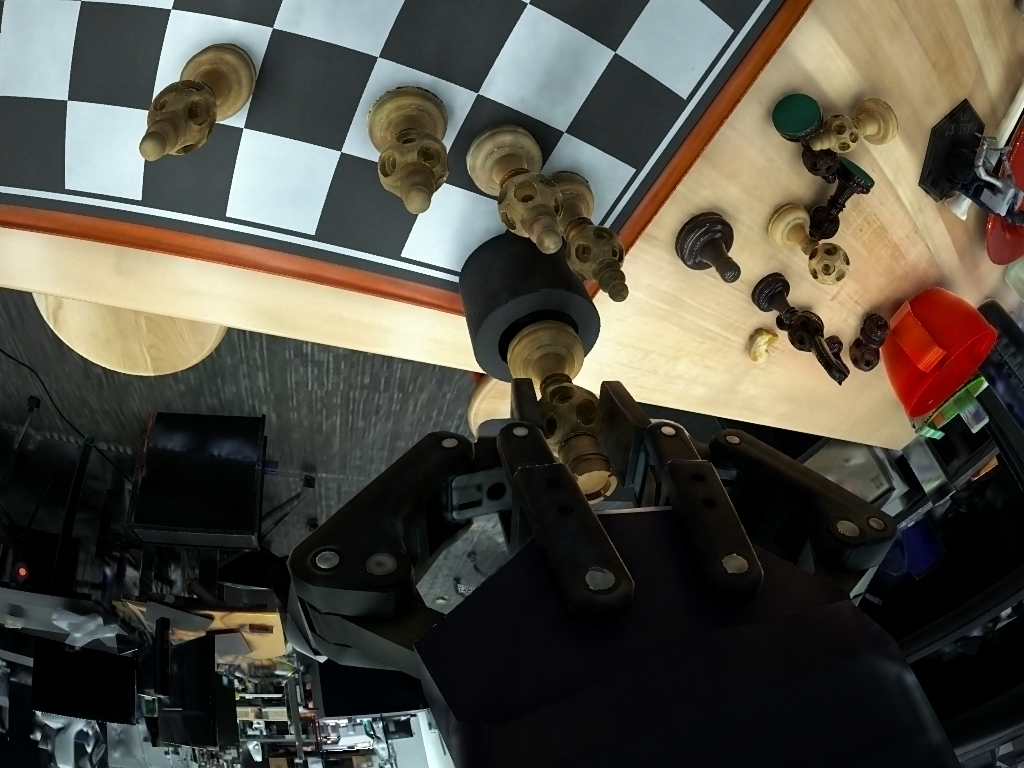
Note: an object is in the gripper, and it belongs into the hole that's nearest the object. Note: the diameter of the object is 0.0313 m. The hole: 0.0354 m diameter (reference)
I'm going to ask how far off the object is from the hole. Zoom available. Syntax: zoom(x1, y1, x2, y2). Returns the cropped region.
zoom(450, 270, 780, 600)
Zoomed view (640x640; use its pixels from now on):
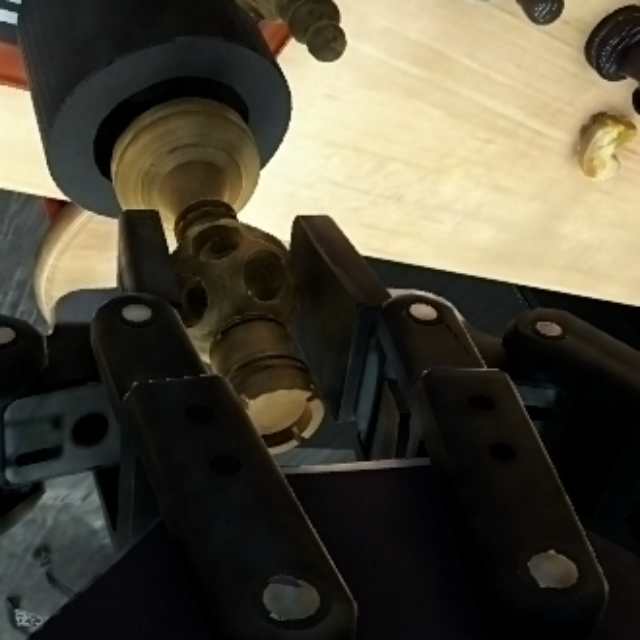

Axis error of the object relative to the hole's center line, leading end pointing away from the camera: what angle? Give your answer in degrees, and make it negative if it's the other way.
+14.0

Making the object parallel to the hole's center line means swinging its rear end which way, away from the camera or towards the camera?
Away

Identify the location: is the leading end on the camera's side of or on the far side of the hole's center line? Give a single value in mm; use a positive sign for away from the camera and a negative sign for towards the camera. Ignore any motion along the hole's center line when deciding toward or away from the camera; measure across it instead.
+0.2

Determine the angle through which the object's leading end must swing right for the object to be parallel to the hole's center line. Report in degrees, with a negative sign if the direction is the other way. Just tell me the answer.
-0.1
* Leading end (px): (182, 157)
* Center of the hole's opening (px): (172, 138)
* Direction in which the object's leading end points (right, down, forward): [-0.15, -0.59, 0.79]
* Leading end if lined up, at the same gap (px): (180, 158)
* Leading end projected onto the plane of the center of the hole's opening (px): (174, 138)
